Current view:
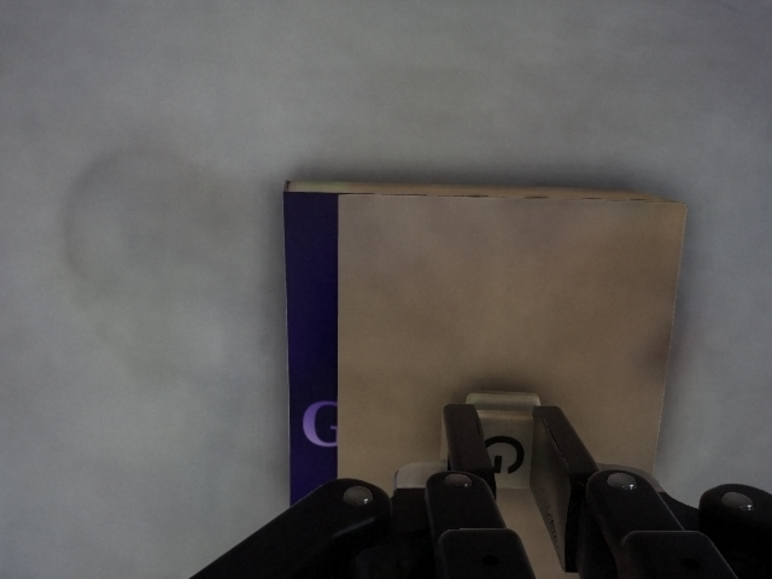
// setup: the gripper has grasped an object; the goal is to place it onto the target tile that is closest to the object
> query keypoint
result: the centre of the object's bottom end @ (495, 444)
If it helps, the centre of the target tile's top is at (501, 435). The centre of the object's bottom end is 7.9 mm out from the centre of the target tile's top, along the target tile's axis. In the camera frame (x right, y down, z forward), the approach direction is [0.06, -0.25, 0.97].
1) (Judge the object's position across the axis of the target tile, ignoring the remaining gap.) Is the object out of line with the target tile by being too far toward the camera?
Yes
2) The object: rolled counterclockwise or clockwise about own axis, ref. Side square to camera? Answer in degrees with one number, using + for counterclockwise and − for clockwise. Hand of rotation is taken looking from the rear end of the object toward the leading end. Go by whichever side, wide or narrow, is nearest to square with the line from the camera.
-20
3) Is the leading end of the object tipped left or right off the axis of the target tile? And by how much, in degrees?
3 degrees left
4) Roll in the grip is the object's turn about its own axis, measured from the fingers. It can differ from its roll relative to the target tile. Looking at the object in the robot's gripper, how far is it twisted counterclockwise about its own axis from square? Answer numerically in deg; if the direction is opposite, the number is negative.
-1
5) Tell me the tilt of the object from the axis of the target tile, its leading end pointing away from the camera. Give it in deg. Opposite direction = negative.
-2
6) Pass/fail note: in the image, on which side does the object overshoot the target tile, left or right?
Left
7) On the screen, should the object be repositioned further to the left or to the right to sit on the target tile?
It should be repositioned further to the right.
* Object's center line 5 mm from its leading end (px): (498, 454)
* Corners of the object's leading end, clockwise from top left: (460, 408), (536, 411), (530, 479), (455, 477)
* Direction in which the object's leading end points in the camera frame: [0.00, -0.26, 0.97]
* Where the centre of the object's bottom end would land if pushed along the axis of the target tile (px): (492, 430)
